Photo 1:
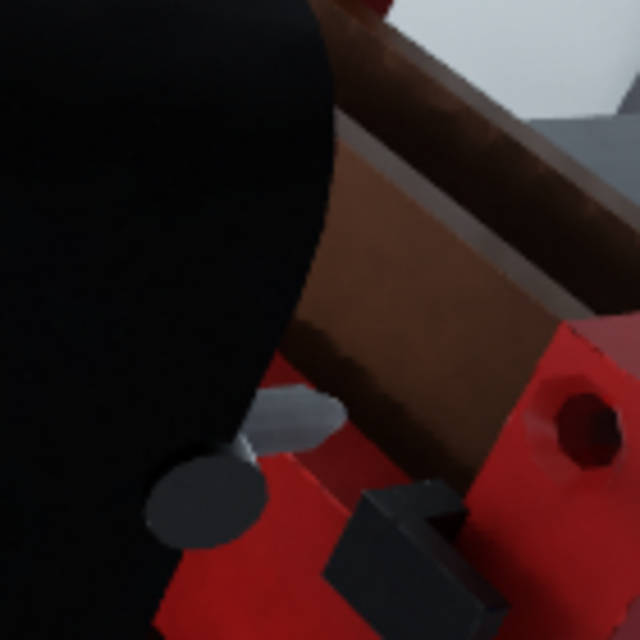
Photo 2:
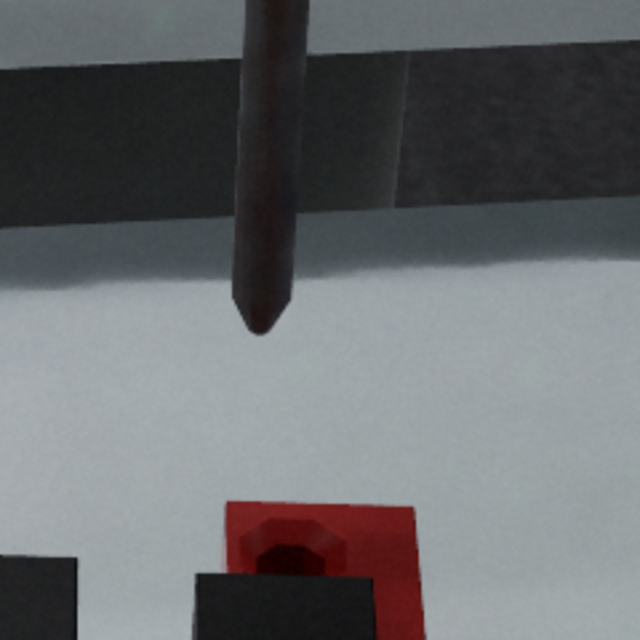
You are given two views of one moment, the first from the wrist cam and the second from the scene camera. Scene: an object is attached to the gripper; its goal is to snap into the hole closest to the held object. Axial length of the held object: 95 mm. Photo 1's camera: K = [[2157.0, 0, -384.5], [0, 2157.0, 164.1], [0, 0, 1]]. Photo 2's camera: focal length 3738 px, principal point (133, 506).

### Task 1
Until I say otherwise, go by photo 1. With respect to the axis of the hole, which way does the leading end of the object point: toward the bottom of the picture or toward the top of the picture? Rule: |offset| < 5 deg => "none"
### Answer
none

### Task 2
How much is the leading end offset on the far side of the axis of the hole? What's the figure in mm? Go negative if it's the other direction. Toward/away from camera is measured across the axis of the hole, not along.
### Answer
2.1

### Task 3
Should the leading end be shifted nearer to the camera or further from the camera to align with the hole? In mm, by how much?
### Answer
nearer, 2.1 mm

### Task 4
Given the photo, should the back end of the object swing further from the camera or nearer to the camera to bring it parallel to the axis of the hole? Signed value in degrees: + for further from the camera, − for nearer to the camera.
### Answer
-0.8
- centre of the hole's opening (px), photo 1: (574, 433)
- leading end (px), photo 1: (338, 413)
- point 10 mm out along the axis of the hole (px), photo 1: (504, 444)
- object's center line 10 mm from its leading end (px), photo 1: (257, 423)
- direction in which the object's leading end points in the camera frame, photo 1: [0.89, -0.04, 0.45]
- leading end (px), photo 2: (259, 330)
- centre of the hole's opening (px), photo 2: (292, 553)
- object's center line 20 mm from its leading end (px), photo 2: (268, 169)
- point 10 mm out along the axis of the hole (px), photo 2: (299, 481)
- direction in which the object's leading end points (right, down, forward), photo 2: [-0.02, 0.76, 0.65]
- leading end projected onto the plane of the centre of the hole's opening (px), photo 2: (243, 539)
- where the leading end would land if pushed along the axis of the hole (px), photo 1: (545, 384)

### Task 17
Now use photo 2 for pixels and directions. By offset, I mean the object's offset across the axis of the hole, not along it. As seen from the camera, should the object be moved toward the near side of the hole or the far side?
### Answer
near

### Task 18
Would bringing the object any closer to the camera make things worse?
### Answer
No
